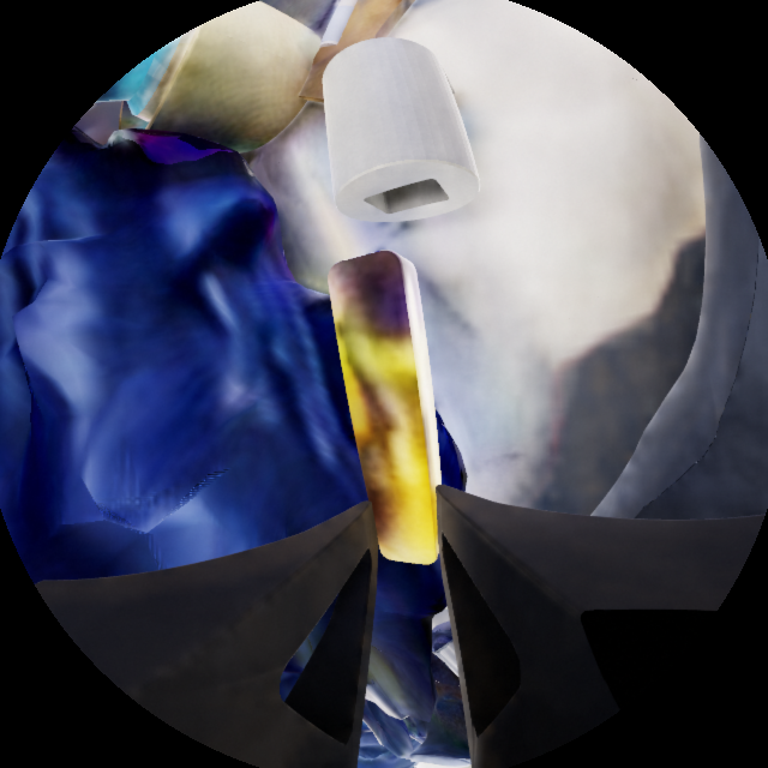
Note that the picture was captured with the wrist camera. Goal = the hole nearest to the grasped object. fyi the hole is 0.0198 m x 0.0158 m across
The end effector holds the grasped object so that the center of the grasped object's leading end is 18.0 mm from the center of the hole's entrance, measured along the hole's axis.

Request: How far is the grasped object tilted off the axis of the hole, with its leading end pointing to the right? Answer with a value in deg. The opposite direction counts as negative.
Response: -1

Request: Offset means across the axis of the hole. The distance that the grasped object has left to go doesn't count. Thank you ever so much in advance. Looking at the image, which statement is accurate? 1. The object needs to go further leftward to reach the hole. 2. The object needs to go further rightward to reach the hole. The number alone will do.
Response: 2

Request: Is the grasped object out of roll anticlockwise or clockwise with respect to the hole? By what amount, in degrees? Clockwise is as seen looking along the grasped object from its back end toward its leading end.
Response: Clockwise, 7 degrees

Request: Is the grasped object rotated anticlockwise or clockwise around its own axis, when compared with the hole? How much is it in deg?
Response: Clockwise, 7 degrees

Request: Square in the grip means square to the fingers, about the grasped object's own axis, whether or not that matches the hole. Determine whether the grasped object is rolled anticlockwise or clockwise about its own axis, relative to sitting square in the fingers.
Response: Anticlockwise

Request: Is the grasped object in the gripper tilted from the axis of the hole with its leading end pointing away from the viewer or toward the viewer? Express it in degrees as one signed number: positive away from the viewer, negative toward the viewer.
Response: 1

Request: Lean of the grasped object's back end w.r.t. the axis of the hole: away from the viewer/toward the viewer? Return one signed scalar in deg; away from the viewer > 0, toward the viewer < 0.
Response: -1

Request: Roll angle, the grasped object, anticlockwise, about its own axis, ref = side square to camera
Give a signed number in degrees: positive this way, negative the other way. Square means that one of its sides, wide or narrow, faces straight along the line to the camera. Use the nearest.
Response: 21

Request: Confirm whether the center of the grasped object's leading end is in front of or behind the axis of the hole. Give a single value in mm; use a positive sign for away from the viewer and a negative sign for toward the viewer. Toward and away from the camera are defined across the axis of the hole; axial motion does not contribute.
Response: -7

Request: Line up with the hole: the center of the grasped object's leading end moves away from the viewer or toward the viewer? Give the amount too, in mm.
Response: Away, 7 mm

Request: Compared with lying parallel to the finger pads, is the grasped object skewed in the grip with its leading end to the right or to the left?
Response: Left
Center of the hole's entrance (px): (408, 198)
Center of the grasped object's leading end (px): (371, 259)
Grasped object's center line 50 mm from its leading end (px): (401, 456)
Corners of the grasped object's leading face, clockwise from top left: (326, 263), (394, 245), (411, 257), (353, 270)
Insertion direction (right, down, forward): [-0.13, -0.96, -0.23]
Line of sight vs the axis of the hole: 66 degrees
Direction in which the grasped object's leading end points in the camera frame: [-0.15, -0.97, -0.21]
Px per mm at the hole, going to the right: 3.7
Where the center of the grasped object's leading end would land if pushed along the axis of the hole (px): (361, 193)
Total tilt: 2 degrees
